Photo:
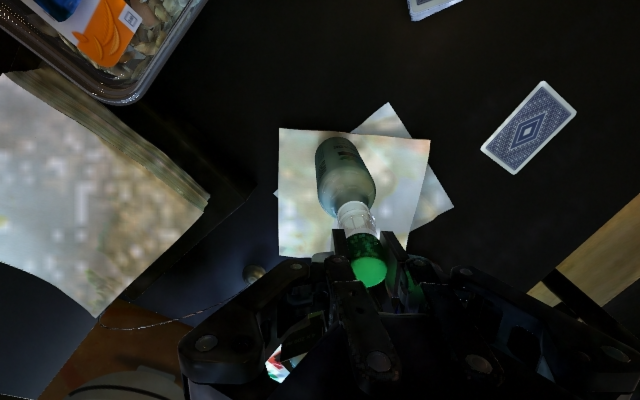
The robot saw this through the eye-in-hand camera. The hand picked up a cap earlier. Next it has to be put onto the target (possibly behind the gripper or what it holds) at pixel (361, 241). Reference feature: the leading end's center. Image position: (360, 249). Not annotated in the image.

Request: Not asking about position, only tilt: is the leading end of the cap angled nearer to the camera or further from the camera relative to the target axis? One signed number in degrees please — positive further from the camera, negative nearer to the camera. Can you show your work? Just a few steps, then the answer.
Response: Leading end at (360, 249)
10 mm back along its center line: (363, 260)
If it were straight, that would be at (363, 260)
The difference has a component of 0.3 px further from the camera
At about 1.35 px/mm, that's 0.3 / 1.35 = 0.2 mm
Its tail end leans asin(0.2 / 10) = 1° that way, so its leading end points nearer to the camera
Answer: -1

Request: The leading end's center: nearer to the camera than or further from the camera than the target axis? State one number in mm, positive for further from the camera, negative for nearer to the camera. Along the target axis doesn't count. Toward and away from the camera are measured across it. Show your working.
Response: Leading end at (360, 249), target at (361, 241)
Gap along the axis ≈ 2.1 mm
Pushed straight on, it lands at (360, 247)
Its miss has a component of 4.9 px further from the camera
Scale that way ≈ 1.32 px/mm
Offset = 4.9 / 1.32 = 3.7 mm
Answer: 3.7

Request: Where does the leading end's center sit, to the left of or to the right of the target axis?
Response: Left

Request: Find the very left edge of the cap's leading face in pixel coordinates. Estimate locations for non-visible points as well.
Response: (340, 254)

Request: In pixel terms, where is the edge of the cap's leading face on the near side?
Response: (355, 233)
